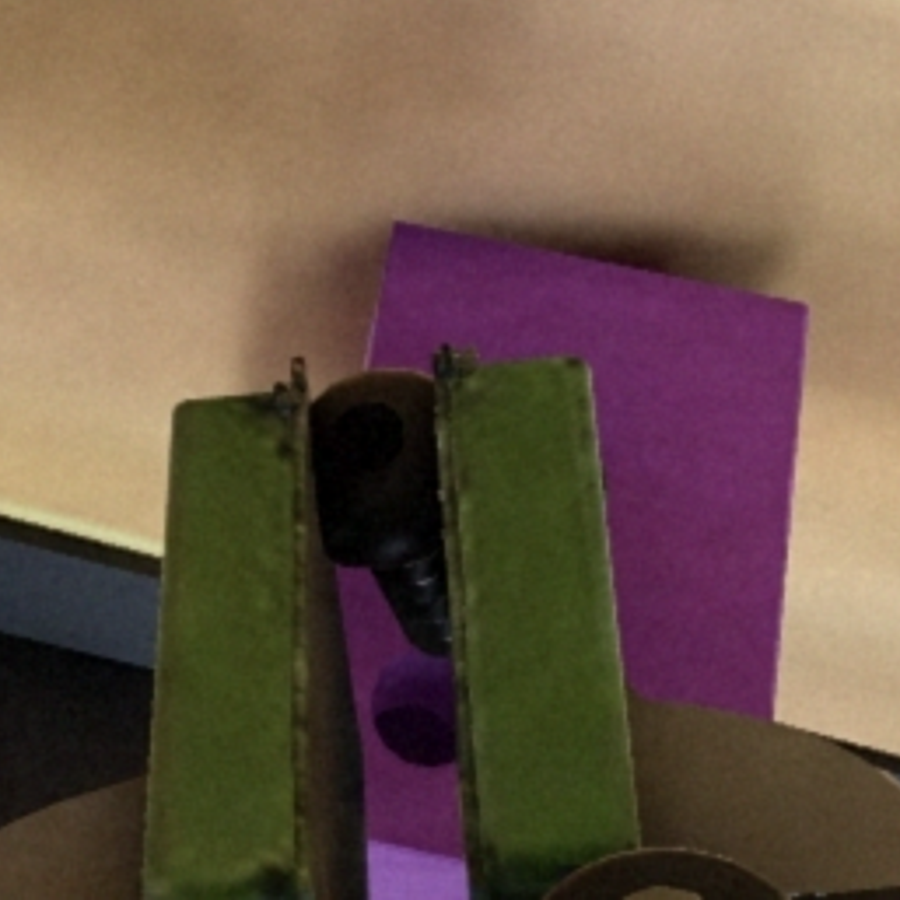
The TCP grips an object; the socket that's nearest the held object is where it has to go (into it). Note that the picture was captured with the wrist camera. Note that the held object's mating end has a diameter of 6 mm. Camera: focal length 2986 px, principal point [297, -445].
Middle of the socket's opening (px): [427, 707]
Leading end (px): [454, 614]
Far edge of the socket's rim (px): [445, 652]
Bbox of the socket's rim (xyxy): [370, 648, 484, 767]
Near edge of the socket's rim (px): [409, 763]
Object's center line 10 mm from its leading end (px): [411, 526]
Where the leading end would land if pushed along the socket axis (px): [409, 750]
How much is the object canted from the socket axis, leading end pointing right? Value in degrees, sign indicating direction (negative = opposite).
+20.7
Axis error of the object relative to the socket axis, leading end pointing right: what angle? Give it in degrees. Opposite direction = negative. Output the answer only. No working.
+20.7
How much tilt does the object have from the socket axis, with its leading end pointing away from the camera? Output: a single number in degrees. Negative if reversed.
-1.4
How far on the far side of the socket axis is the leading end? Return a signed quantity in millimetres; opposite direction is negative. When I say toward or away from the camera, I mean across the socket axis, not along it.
-3
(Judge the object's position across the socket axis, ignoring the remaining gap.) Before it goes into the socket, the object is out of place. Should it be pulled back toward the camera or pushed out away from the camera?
Pushed out
